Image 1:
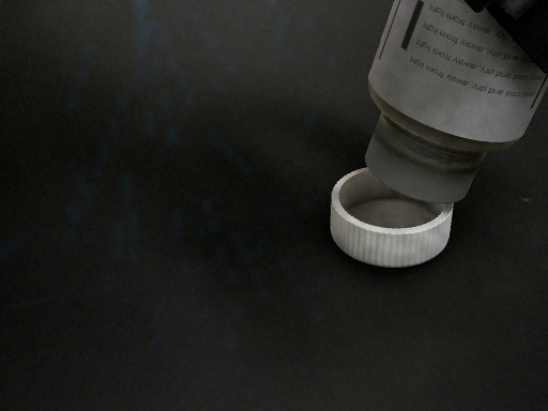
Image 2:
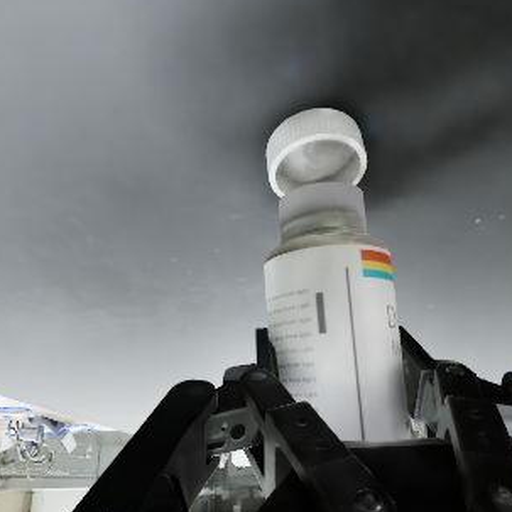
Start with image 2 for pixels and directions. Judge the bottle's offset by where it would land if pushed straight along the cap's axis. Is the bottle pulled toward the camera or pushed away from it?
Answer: pushed
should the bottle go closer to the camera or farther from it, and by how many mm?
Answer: closer to the camera, 8 mm
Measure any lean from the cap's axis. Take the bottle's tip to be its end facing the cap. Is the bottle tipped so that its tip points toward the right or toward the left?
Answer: Its tip points toward the right.
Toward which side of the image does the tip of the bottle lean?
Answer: Right
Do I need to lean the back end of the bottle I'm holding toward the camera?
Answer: Yes.
